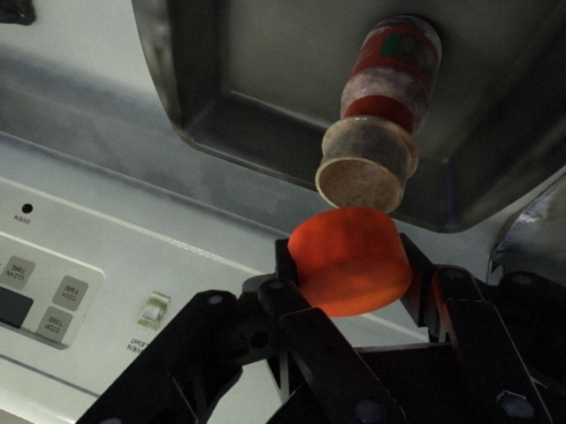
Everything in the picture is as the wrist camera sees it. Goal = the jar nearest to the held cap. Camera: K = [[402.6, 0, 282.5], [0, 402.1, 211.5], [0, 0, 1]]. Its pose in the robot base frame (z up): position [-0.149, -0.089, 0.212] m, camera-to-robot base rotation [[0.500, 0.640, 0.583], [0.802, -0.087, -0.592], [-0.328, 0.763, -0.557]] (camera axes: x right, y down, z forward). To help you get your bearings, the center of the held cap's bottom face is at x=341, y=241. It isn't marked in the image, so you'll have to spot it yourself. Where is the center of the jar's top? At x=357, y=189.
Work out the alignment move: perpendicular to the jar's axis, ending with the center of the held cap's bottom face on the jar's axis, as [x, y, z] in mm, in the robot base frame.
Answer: [-0.2, 0.0, 0.0]
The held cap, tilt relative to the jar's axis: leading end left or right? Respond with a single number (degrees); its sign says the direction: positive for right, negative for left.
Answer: -24
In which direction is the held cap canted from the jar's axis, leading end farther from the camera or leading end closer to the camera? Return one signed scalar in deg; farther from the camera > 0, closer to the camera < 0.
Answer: 5
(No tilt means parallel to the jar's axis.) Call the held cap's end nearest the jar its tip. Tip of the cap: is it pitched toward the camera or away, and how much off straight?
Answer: Away, 5°
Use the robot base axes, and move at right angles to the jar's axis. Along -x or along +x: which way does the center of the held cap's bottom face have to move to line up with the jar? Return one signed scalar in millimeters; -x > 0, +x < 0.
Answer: 0.2
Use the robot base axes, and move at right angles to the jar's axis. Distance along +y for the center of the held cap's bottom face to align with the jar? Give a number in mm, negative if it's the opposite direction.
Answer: 0.0
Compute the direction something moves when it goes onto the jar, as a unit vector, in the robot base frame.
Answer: [0.00, 0.00, -1.00]
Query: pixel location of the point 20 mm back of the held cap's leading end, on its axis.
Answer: x=352, y=285
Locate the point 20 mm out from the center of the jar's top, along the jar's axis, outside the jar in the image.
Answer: x=346, y=225
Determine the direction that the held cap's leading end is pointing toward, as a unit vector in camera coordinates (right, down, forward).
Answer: [-0.10, -0.77, 0.63]
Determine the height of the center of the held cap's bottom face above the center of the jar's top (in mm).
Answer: 28.1 mm
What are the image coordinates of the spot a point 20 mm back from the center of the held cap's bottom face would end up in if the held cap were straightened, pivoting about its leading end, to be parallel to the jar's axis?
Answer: x=328, y=284
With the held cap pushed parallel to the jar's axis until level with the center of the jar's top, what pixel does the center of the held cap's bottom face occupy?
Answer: x=357, y=189
